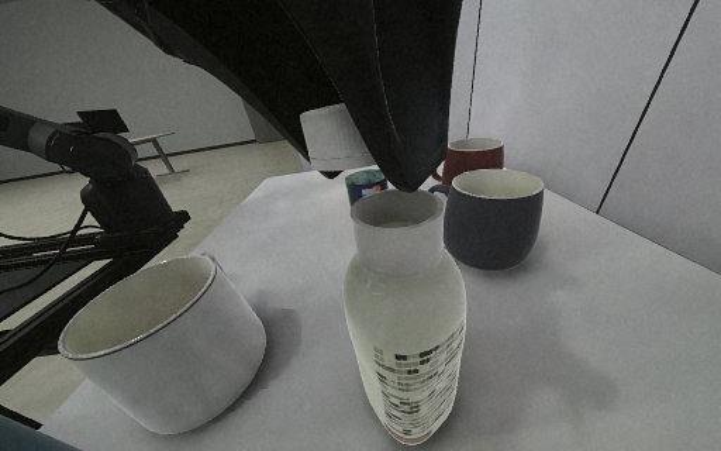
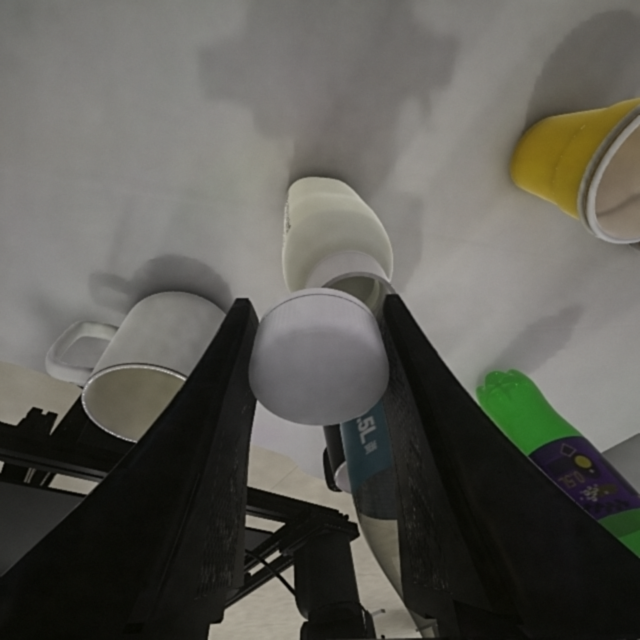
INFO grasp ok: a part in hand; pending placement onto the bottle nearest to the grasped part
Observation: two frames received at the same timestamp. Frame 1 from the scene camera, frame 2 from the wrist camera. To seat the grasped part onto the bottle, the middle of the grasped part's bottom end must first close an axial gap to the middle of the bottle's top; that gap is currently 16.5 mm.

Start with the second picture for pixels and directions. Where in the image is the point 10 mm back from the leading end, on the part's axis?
(318,363)
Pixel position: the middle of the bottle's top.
(354,313)
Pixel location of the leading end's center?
(318,342)
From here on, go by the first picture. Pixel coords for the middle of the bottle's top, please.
(395,205)
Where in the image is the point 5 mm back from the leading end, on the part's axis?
(361,141)
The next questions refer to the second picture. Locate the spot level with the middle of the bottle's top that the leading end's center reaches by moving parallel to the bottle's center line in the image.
(314,314)
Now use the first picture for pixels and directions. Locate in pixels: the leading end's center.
(363,155)
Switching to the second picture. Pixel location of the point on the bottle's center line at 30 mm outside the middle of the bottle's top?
(374,369)
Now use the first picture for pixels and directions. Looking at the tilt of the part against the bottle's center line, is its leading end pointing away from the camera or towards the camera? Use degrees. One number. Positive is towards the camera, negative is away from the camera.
4
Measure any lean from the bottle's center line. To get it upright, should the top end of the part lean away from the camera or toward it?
toward
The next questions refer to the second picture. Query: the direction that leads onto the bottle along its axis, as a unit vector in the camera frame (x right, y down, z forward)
[-0.10, -0.55, 0.83]
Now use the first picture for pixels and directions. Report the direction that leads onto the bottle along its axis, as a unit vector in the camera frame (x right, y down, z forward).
[0.14, 0.85, 0.51]
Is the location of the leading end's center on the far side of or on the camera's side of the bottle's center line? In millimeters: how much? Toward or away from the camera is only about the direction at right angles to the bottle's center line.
11 mm to the far side
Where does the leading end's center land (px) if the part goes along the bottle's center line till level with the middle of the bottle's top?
(369,196)
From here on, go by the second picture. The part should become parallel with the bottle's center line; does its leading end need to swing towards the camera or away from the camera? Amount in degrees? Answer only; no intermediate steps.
2° towards
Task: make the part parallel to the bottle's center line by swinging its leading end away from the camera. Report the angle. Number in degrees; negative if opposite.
-2
